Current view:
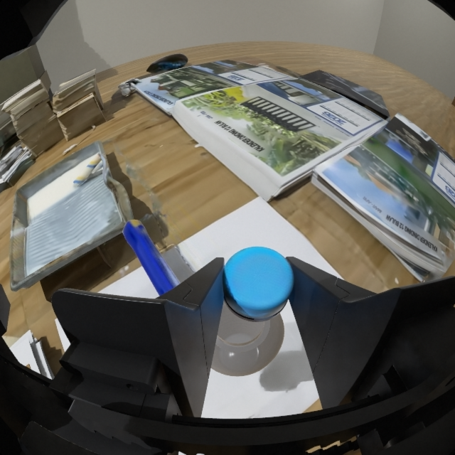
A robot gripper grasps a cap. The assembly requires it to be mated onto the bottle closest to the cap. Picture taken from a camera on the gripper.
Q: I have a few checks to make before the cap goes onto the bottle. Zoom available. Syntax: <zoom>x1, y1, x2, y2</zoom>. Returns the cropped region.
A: <zoom>160, 220, 330, 390</zoom>
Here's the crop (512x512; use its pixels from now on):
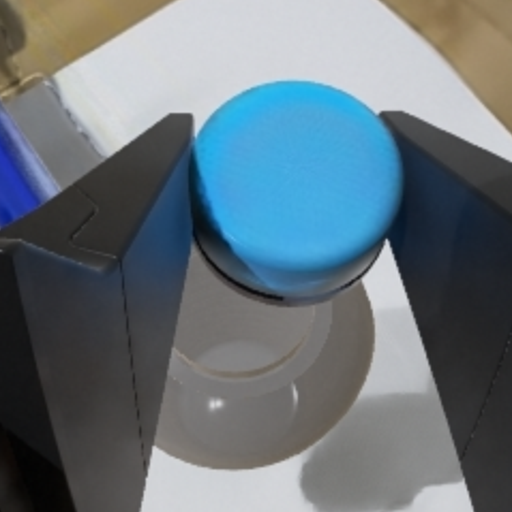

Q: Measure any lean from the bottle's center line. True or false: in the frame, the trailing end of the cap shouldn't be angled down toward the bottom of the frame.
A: False

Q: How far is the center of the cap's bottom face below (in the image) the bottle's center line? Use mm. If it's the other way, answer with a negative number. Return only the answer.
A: -12.1

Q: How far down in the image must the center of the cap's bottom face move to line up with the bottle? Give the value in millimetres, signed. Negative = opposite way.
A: +12.1

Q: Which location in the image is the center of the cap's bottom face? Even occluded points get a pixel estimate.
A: [288, 213]

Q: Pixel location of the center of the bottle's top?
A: [235, 293]

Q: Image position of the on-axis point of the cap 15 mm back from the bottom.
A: [299, 168]

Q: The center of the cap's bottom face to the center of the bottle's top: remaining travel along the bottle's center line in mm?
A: Can't tell exactly when looking along the axis: about 1 to 13 mm. A side view would settle it.

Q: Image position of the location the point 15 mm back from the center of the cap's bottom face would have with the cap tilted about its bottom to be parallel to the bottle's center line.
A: [299, 180]

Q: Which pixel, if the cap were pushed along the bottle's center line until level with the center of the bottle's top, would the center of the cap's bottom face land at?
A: [285, 221]
